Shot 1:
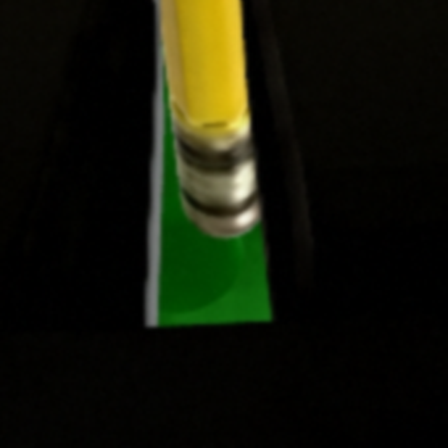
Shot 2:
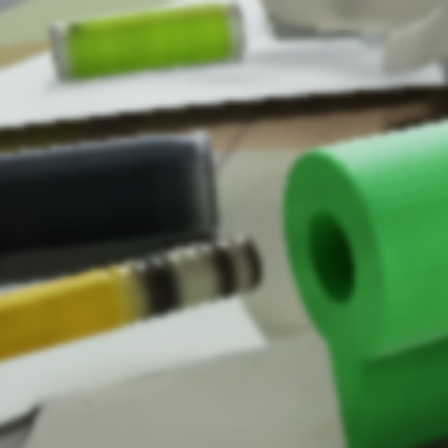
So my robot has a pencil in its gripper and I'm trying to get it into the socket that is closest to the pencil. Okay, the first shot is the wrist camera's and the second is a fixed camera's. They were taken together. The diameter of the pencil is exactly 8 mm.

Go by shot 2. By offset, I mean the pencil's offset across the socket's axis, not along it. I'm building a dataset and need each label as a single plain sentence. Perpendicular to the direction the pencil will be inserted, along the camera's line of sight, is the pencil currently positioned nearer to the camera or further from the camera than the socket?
It is positioned further from the camera.

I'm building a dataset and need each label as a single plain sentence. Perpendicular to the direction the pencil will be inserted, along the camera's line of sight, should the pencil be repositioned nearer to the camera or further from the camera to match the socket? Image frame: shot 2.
It should be repositioned nearer to the camera.

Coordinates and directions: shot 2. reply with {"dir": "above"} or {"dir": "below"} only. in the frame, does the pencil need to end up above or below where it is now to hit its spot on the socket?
{"dir": "below"}

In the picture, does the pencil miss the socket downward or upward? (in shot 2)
It misses upward in the picture.
